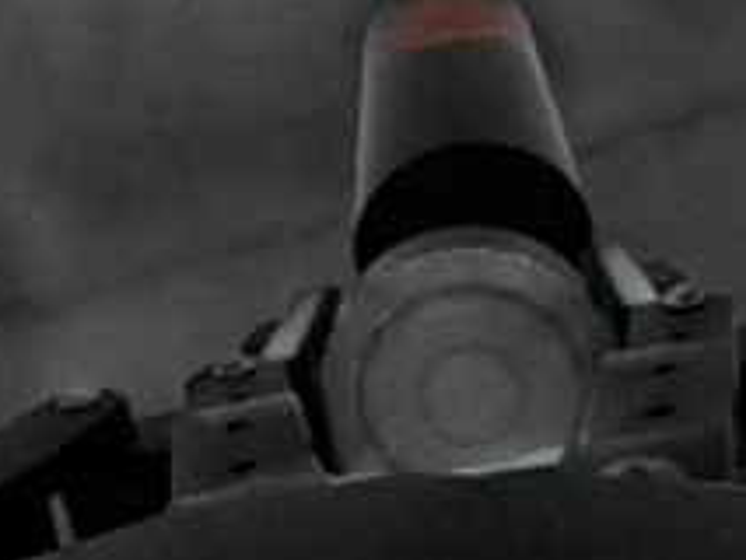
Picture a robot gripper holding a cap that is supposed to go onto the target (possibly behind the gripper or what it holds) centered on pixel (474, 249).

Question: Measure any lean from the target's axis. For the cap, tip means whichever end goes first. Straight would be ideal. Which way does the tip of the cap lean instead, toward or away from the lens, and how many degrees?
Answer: Away from the lens, 18.6°

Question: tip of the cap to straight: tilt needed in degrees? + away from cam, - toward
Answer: -18.6°

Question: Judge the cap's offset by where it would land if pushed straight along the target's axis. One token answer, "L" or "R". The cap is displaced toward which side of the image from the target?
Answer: L
